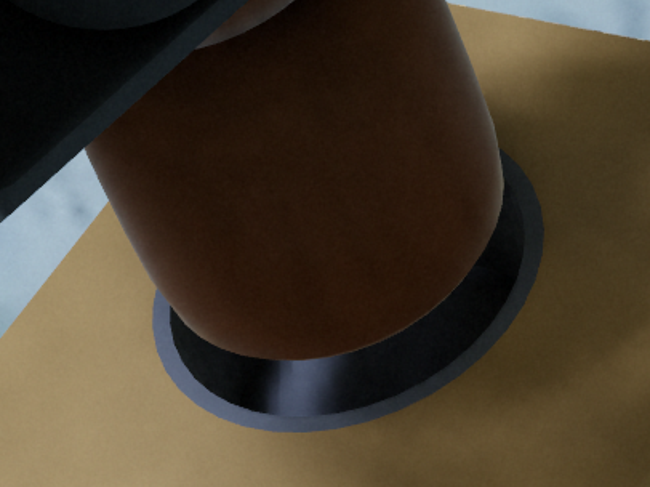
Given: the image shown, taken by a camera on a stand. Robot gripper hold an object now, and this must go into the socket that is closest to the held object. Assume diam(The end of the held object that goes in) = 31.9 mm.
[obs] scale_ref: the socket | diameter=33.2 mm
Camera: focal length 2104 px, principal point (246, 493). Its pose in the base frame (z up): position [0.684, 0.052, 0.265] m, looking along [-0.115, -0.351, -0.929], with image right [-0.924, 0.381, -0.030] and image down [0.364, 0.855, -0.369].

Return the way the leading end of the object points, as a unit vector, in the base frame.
[-0.19, 0.36, -0.91]

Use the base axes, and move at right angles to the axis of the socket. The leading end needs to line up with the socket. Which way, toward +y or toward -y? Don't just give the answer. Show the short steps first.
Move to the right ≈ -0.7 mm, along [-0.98, 0.03, 0.20]
Move further from the camera ≈ 1.7 mm, along [-0.10, -0.93, -0.35]
y: -0.7 × 0.03 + 1.7 × -0.93 = -1.6 mm
So: -y

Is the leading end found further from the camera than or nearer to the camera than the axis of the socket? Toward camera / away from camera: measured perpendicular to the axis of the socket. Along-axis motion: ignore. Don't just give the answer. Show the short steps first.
Leading end at (336, 234), socket at (342, 268)
Gap along the axis ≈ 5.7 mm
Pushed straight in, it lands at (355, 277)
Its miss has a component of 12.9 px nearer to the camera
Scale that way ≈ 7.81 px/mm
Offset = 12.9 / 7.81 = 1.7 mm
So: nearer

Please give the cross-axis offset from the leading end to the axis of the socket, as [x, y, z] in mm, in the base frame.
[0.5, -1.6, -0.7]

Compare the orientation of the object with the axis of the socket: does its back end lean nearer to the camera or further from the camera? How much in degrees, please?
0°

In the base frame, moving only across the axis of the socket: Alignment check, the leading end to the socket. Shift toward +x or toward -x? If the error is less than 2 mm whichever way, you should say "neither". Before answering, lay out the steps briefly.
Move to the right ≈ -0.7 mm, along [-0.98, 0.03, 0.20]
Move further from the camera ≈ 1.7 mm, along [-0.10, -0.93, -0.35]
x: -0.7 × -0.98 + 1.7 × -0.1 = 0.5 mm
So: neither

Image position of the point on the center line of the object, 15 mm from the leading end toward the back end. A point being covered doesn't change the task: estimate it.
(280, 112)

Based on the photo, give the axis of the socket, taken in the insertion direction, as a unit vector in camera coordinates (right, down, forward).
[0.33, 0.58, 0.75]

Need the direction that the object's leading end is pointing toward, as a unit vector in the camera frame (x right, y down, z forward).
[0.34, 0.58, 0.74]

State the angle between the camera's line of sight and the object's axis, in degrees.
47

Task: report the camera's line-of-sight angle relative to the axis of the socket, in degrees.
46

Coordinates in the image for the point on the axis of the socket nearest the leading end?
(323, 226)

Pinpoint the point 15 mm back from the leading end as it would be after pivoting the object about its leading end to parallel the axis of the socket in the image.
(281, 112)
